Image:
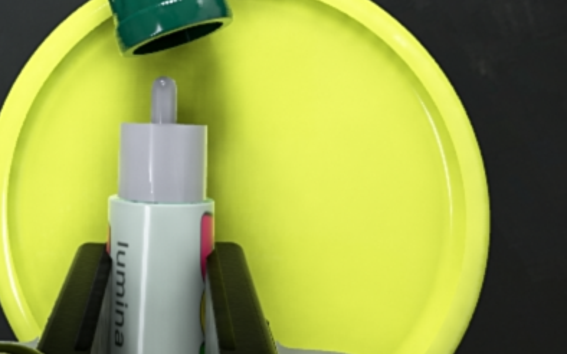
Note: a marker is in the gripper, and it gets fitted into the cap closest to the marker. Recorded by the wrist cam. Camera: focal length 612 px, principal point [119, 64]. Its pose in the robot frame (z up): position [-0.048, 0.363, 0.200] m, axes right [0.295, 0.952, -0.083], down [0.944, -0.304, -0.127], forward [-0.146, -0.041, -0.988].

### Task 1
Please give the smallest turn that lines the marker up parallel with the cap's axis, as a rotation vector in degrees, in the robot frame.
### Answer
[0, -1, 19]
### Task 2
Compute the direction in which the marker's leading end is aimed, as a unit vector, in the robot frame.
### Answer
[-0.95, 0.32, 0.02]
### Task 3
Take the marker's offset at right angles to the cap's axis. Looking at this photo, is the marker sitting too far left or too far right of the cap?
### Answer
It's sitting too far left.
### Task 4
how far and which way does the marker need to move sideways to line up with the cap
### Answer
3.8 mm right
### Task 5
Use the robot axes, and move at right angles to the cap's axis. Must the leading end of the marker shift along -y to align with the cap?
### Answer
No
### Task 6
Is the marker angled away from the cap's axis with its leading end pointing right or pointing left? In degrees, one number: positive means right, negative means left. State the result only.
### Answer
19
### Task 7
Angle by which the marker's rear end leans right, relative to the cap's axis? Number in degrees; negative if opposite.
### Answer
-19
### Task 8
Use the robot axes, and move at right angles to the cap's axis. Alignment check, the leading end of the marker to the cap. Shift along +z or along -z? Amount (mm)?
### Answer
0.5 mm +z
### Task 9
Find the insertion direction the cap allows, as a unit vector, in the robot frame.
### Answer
[-1.00, 0.00, 0.00]
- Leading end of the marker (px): [164, 76]
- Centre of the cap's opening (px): [177, 38]
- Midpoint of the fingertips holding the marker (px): [159, 300]
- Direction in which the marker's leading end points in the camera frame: [0.02, -0.99, 0.11]
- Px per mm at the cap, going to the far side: 1.0
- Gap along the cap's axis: 4.9 mm
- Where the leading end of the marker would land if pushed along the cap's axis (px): [154, 46]
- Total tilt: 19°
